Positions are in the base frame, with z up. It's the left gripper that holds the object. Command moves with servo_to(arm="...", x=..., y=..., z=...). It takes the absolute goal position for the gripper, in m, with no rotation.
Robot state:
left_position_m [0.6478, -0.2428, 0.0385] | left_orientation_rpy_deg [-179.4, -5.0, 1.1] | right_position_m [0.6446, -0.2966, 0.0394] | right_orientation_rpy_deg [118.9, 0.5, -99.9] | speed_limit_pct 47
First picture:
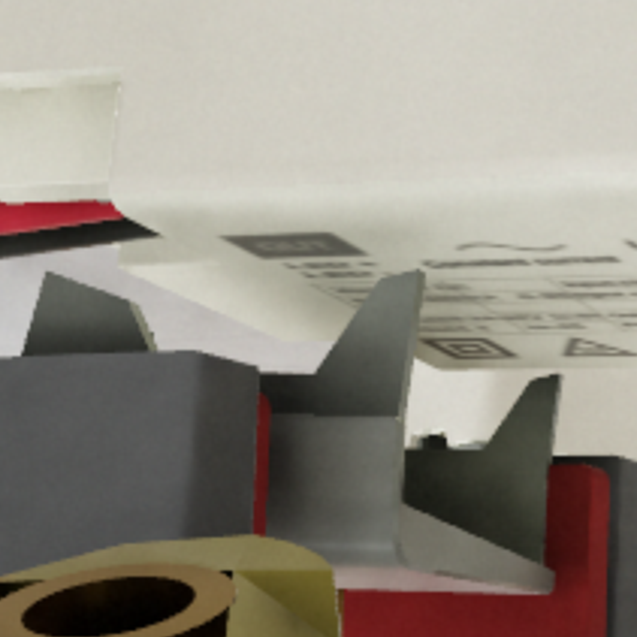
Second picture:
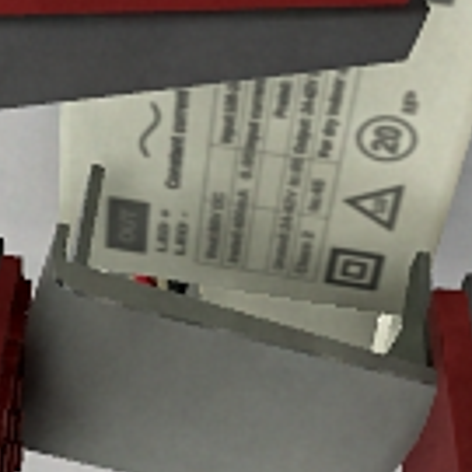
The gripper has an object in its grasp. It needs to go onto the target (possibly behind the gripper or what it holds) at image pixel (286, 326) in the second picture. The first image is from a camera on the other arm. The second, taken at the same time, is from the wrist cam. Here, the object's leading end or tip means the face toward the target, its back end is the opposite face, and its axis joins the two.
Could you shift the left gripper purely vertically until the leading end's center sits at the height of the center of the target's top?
servo_to(arm="left", x=0.6478, y=-0.2428, z=0.0349)
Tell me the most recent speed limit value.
47%
